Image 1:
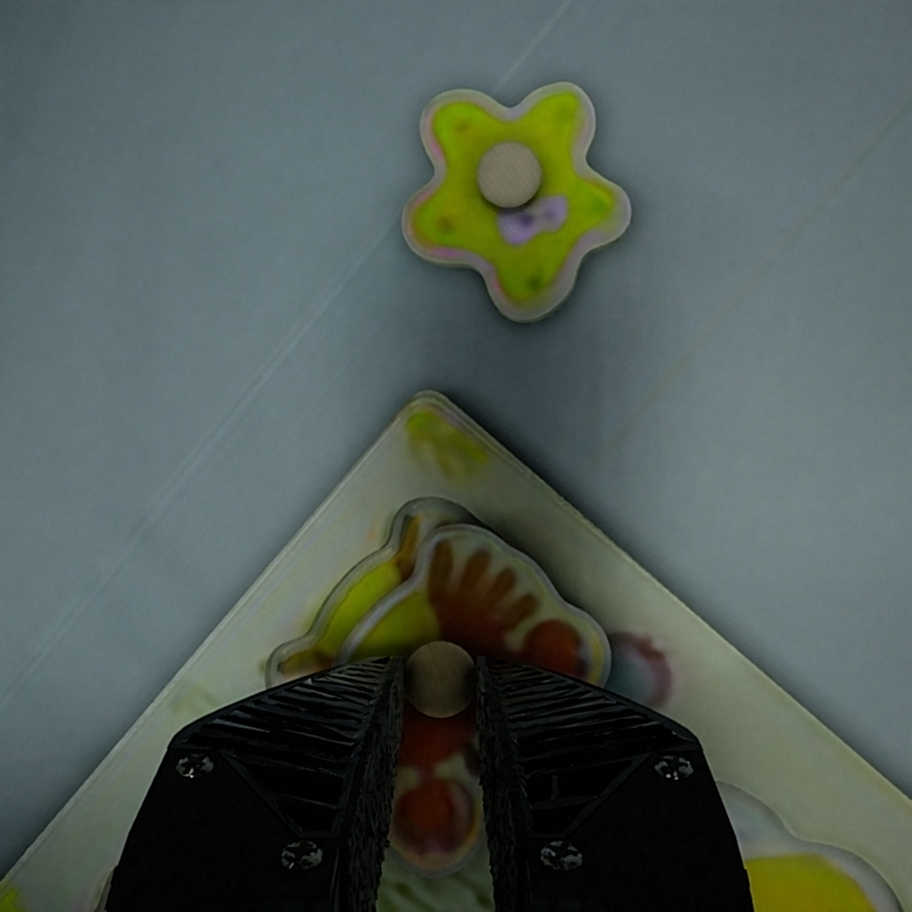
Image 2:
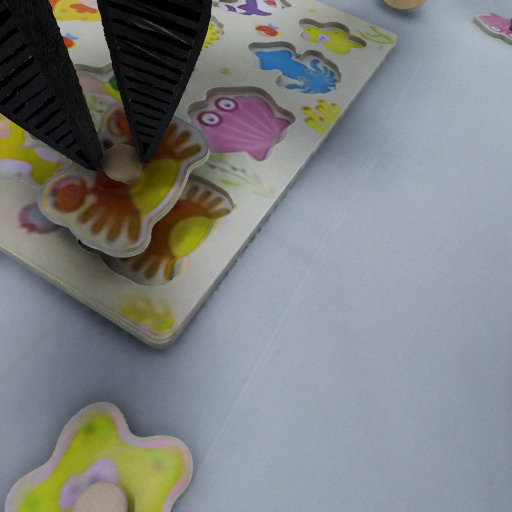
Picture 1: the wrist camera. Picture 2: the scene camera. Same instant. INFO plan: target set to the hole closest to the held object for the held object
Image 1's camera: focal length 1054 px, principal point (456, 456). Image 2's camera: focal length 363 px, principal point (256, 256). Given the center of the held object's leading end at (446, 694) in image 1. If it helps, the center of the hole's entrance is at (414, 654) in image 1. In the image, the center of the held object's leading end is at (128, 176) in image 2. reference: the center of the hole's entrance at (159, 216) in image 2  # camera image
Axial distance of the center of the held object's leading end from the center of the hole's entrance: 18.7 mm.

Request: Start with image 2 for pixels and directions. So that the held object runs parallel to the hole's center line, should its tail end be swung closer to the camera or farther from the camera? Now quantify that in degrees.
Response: farther, 12.6 degrees
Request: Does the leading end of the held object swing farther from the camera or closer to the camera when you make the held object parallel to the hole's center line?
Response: closer
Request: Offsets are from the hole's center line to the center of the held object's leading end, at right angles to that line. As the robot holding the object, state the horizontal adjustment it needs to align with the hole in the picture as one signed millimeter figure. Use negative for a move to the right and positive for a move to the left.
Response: -10 mm
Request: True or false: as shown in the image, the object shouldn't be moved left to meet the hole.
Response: True
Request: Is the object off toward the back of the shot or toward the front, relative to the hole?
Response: Toward the back
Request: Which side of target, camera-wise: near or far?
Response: Far.
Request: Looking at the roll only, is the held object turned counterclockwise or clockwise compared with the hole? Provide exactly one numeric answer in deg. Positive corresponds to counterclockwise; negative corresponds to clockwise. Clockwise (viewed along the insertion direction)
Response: 4.2
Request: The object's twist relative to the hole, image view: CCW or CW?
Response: CCW
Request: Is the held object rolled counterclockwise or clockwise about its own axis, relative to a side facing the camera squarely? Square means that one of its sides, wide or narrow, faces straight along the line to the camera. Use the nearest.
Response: counterclockwise
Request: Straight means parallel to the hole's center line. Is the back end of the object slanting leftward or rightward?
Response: It slants leftward.
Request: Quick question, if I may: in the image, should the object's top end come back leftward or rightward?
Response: It should come back 10.2° rightward.
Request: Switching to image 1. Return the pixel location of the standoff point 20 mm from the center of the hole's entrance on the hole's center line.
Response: (393, 669)
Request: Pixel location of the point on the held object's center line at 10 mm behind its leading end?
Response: (446, 692)
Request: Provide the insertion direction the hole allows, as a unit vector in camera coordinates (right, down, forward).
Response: [0.16, 0.04, 0.99]
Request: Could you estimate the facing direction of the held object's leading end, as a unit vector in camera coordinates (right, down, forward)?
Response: [-0.01, 0.26, 0.96]
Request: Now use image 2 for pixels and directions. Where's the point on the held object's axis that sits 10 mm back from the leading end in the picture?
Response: (119, 160)
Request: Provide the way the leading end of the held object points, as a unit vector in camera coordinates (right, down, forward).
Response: [-0.04, 0.33, 0.94]
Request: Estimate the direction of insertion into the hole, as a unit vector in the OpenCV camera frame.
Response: [-0.16, 0.55, 0.82]
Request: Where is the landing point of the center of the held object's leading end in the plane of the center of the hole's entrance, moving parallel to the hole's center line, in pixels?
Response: (133, 209)
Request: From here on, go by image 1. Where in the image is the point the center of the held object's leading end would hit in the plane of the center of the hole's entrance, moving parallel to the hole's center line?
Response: (461, 678)
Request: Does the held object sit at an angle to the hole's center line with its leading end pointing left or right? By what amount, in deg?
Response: left, 9.6 degrees
